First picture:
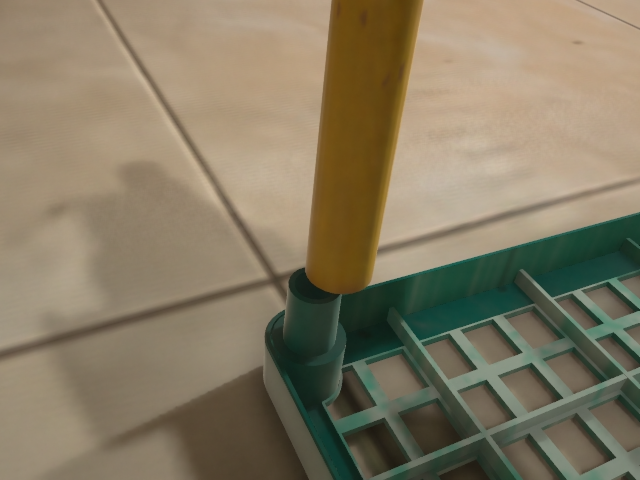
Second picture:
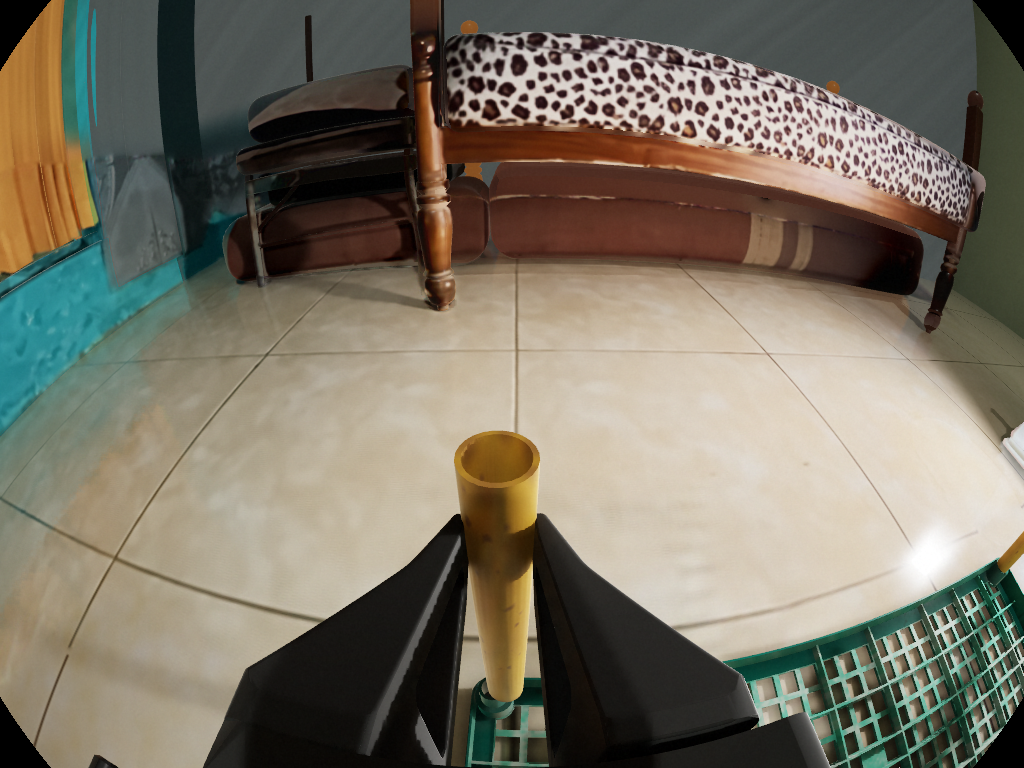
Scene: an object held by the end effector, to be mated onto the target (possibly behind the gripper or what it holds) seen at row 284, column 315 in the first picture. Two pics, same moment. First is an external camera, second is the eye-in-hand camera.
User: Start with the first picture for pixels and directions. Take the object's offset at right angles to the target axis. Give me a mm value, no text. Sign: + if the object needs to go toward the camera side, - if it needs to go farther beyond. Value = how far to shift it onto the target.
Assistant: 4.4
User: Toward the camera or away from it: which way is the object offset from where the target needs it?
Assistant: Away
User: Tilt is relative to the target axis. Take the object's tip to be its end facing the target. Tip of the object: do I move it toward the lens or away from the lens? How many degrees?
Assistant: Away from the lens, 2°
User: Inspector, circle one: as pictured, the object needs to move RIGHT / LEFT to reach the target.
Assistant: Left
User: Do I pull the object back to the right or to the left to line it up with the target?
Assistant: left
